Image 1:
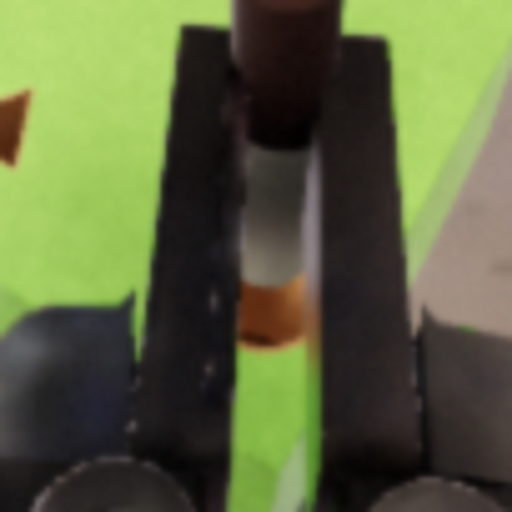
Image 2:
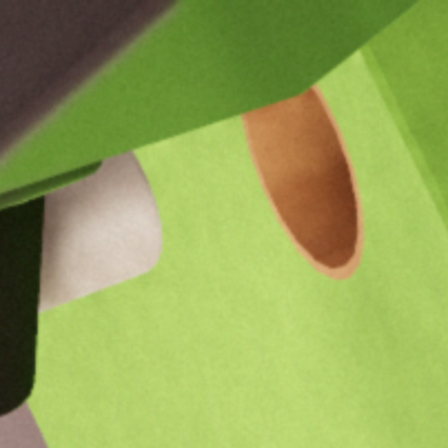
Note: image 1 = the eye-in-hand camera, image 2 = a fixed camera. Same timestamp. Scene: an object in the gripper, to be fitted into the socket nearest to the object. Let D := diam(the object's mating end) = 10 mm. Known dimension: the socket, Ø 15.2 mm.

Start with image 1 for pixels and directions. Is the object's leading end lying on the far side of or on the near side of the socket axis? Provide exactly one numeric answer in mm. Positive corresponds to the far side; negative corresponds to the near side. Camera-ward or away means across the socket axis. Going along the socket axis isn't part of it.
-2.9
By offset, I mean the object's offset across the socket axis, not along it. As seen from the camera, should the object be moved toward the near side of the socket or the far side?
far
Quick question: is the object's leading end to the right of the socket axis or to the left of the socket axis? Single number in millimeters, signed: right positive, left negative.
-0.2
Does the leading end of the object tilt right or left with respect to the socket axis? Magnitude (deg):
right, 1°
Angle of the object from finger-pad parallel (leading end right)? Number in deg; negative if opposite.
-1
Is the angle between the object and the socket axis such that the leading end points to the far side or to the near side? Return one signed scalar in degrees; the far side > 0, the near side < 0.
1
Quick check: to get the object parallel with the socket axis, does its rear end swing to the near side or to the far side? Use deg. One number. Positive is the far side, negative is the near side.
1
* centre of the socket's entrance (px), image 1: (262, 285)
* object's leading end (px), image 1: (266, 248)
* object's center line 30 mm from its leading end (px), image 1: (286, 78)
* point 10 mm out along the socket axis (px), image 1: (269, 240)
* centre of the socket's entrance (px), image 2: (300, 159)
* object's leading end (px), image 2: (128, 196)
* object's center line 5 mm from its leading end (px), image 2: (61, 221)
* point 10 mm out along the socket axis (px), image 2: (167, 208)
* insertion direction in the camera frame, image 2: [0.86, -0.35, 0.36]
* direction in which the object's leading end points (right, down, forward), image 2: [0.85, -0.36, 0.38]
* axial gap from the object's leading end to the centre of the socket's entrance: 13.1 mm
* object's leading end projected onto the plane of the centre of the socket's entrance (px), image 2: (304, 131)
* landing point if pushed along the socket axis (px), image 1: (257, 307)
